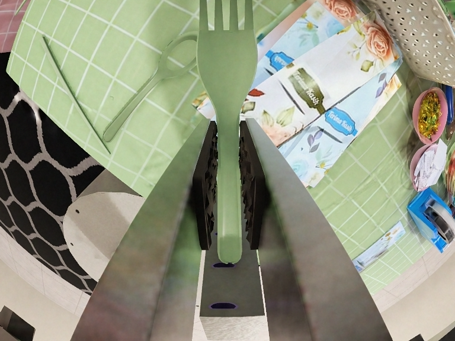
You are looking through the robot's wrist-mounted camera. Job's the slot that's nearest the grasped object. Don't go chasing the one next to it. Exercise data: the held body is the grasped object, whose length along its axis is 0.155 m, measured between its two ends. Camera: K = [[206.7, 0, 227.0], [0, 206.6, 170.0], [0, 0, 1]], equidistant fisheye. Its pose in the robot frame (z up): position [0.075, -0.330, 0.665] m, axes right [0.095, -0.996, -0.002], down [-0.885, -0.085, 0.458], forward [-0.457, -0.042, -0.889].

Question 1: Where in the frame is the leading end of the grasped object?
(229, 262)

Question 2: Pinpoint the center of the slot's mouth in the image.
(223, 265)

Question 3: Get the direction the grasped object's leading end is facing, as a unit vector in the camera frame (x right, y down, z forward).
[0.01, 0.88, 0.47]

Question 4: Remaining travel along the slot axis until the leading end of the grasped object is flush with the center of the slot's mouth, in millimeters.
16 mm

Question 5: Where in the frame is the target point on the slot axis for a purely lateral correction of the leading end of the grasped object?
(223, 251)

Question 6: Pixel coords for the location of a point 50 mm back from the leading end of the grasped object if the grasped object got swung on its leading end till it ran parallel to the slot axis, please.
(229, 203)

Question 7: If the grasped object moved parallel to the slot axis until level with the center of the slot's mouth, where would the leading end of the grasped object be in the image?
(230, 275)

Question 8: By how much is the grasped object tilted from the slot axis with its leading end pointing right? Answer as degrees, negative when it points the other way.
0

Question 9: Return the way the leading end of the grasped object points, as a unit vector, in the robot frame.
[-0.99, -0.11, -0.02]

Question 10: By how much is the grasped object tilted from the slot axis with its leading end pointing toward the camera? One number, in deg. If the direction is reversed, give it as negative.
-1

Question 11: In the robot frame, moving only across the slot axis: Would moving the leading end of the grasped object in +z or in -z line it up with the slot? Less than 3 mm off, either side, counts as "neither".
-z

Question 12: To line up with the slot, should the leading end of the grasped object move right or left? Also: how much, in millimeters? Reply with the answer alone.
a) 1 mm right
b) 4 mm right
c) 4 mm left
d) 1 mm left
c

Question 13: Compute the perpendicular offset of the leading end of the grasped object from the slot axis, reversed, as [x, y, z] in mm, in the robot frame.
[-0.5, 4.6, -10.1]

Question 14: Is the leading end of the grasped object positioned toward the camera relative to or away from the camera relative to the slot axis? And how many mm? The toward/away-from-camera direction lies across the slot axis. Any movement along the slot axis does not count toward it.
toward, 10 mm

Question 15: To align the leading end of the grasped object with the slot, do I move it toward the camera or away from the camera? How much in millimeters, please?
away, 10 mm
